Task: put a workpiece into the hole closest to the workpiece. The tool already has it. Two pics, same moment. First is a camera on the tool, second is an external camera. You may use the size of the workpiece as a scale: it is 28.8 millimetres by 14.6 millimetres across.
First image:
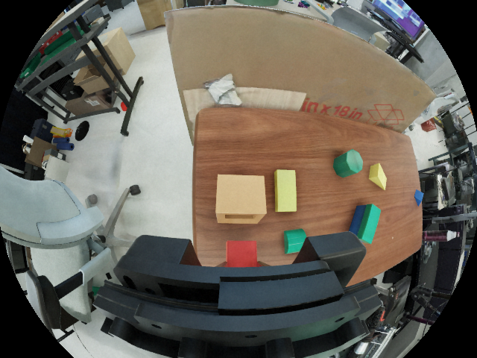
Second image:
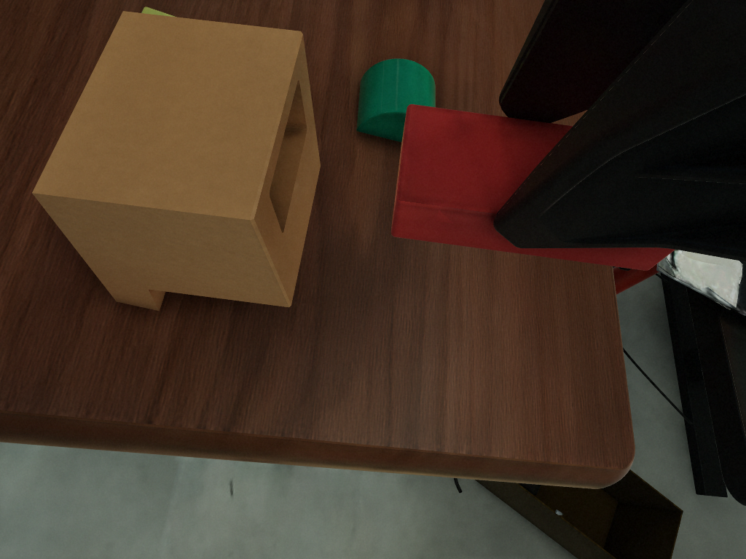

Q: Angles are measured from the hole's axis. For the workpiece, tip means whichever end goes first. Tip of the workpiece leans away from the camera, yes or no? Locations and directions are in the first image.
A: No

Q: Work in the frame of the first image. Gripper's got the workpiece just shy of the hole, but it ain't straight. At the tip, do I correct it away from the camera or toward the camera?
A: Away
